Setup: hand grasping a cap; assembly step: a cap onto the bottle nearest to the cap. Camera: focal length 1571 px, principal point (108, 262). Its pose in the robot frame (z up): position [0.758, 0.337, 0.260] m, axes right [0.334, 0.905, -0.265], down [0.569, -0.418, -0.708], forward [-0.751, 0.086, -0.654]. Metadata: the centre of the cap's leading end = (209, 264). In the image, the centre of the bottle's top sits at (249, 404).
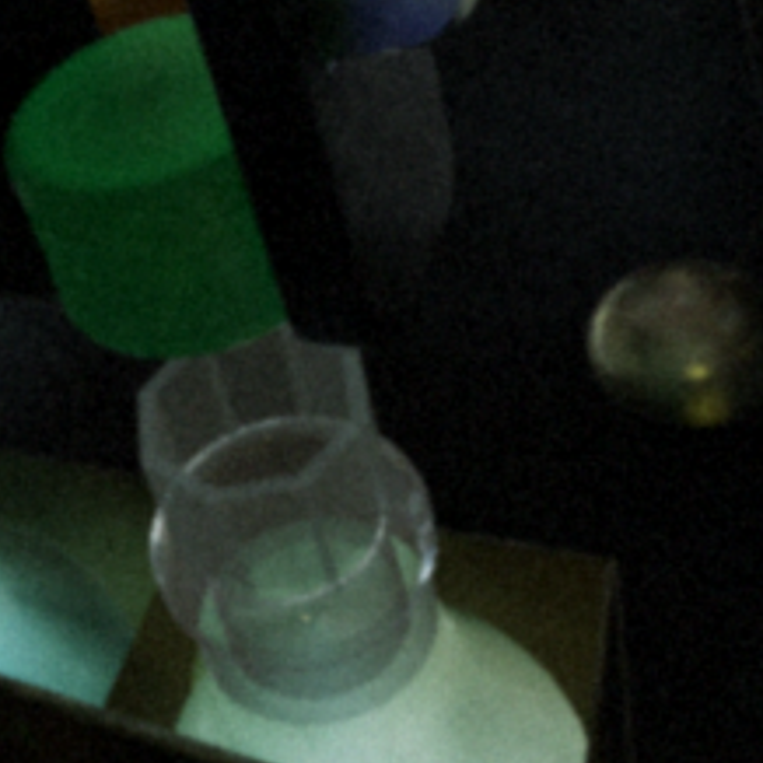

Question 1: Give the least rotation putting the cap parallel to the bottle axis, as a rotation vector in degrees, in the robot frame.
[-1, 3, 0]
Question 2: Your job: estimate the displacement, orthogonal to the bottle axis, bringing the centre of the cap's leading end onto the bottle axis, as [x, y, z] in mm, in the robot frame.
[11.1, -2.6, 0.0]
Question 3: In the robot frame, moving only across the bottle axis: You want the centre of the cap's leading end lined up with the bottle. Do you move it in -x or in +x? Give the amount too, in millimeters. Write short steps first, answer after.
Move right ≈ -0.4 mm, along [0.19, 0.98, 0.00]
Move away from the camera ≈ -11.4 mm, along [-0.98, 0.19, 0.00]
x: -0.4 × 0.19 + -11.4 × -0.98 = 11.1 mm
=> +x, 11.1 mm
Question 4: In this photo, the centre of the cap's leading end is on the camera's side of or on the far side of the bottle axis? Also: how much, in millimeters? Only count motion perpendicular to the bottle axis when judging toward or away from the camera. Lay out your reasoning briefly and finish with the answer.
Lower end at (209, 264), bottle at (249, 404)
Gap along the axis ≈ 5.8 mm
Pushed straight on, it lands at (224, 311)
Its miss has a component of 96.6 px away from the camera
Scale that way ≈ 8.46 px/mm
Offset = 96.6 / 8.46 = 11.4 mm
=> Far side, 11.4 mm
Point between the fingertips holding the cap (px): (212, 248)
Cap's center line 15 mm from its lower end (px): (159, 126)
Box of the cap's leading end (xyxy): [70, 170, 354, 371]
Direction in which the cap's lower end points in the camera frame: [0.31, 0.73, 0.61]
